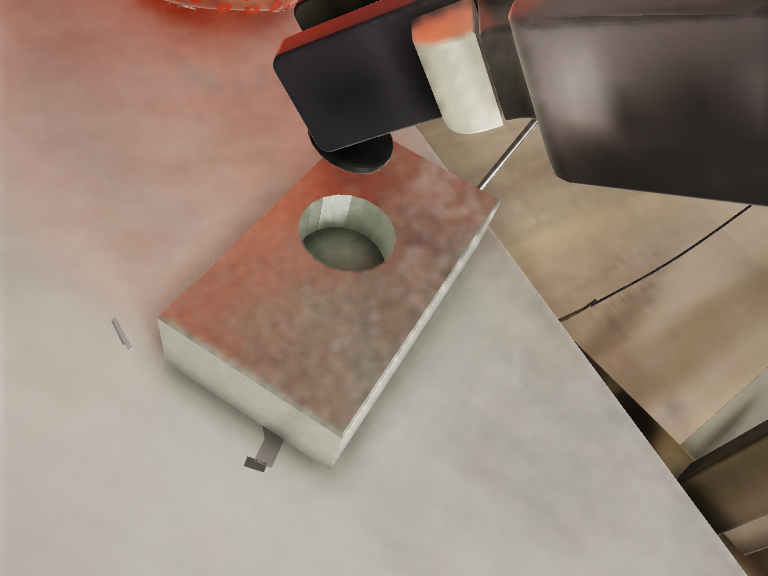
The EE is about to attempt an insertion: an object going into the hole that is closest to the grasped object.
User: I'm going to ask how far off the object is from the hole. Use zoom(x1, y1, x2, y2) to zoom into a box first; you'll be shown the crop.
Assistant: zoom(240, 50, 480, 290)
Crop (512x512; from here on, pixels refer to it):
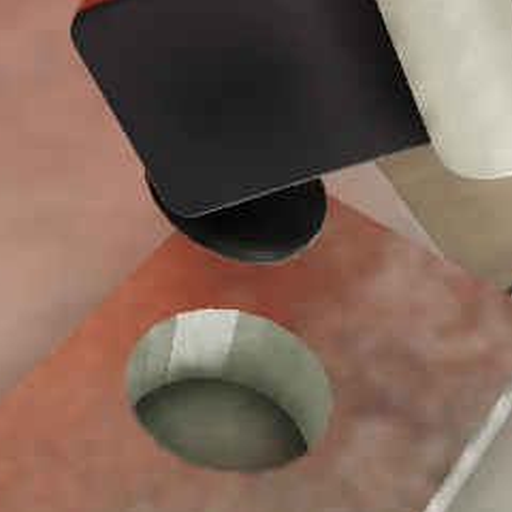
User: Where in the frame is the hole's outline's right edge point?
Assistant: (332, 410)
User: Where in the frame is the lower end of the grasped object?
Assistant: (232, 194)
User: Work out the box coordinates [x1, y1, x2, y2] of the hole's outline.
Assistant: [125, 309, 331, 472]
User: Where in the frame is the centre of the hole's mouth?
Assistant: (229, 387)
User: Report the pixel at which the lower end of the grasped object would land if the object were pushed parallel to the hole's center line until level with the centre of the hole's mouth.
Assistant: (209, 307)
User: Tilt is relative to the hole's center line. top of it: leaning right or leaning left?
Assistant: right
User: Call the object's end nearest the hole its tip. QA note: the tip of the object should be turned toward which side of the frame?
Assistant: Right
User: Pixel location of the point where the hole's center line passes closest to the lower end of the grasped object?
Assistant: (255, 277)
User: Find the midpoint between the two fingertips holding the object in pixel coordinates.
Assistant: (154, 51)
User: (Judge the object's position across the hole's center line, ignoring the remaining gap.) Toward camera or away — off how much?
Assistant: 11.2 mm away from the camera.
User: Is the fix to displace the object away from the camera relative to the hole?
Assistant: No
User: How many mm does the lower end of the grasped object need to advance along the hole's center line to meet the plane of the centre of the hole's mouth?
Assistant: 17.6 mm
